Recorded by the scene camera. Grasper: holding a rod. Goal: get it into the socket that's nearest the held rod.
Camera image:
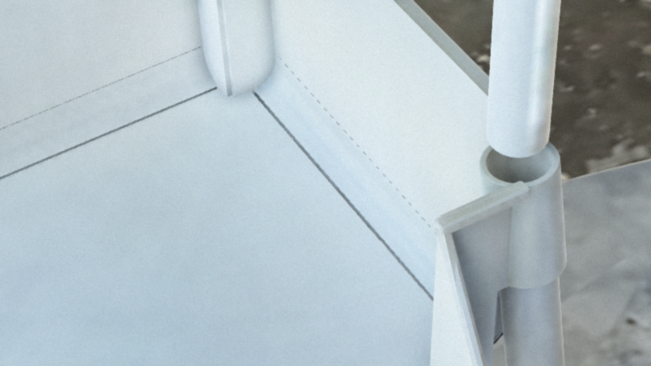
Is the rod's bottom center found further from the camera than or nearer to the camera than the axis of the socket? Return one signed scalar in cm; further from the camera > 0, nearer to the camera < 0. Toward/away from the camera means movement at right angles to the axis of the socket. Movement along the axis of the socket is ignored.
0.46
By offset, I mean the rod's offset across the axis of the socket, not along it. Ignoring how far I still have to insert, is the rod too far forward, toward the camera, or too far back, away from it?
It's too far back.
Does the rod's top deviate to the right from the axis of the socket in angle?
Yes
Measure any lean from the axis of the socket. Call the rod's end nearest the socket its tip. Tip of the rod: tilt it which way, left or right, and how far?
5.8° to the right
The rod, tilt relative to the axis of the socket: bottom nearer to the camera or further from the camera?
Further
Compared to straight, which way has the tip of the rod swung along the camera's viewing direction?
Away from the camera
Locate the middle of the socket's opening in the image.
x=519, y=160
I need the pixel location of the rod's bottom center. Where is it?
x=517, y=135
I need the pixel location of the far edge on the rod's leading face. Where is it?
x=516, y=112
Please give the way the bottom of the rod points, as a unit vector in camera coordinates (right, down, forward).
[-0.01, 0.66, 0.75]
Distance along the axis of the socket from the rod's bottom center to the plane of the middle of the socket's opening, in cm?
0.36 cm
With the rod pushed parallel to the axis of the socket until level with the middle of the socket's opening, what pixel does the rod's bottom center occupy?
x=518, y=147
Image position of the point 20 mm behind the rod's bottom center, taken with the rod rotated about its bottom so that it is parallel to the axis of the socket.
x=512, y=66
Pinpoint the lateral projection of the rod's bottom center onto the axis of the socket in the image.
x=518, y=148
